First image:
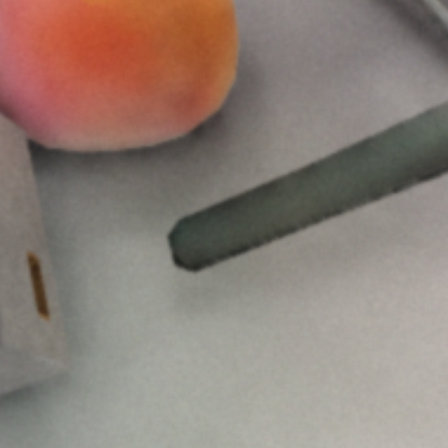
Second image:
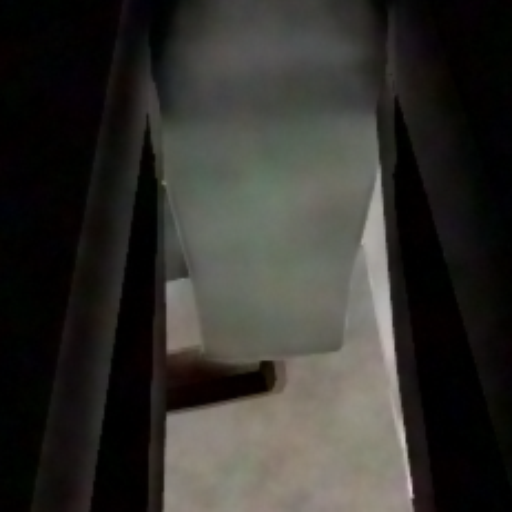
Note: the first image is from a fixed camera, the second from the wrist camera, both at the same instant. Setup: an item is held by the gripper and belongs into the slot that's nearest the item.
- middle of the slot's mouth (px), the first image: [38, 285]
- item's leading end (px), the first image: [173, 251]
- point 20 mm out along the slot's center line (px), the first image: [133, 247]
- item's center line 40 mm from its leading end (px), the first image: [405, 153]
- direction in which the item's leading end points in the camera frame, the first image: [-0.84, 0.37, 0.39]
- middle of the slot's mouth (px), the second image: [202, 376]
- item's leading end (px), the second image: [273, 343]
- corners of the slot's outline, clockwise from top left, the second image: [127, 362], [269, 335], [278, 390], [133, 418]
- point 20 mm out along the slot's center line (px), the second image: [203, 334]
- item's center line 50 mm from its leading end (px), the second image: [271, 194]
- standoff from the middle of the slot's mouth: 27.7 mm
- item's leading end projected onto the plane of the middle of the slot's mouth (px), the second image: [263, 400]
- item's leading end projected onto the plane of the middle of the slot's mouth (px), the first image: [35, 305]
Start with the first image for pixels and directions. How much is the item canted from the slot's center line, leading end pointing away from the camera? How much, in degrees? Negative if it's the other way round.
-0.8
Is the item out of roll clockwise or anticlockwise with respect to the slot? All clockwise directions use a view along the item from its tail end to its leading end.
clockwise
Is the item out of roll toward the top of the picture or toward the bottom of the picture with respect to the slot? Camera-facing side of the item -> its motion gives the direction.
up
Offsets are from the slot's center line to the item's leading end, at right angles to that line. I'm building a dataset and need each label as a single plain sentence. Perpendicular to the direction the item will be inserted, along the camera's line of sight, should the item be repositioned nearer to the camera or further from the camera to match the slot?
It should be repositioned further from the camera.
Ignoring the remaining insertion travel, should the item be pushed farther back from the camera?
Yes.
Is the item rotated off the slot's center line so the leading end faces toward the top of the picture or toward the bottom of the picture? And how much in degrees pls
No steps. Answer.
down, 1.5°
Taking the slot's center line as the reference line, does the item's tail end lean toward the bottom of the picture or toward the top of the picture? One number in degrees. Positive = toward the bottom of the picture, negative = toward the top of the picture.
-1.5
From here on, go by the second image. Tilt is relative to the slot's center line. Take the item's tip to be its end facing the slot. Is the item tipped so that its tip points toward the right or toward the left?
Its tip points toward the right.
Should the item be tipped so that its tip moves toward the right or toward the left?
Its tip should move toward the left.
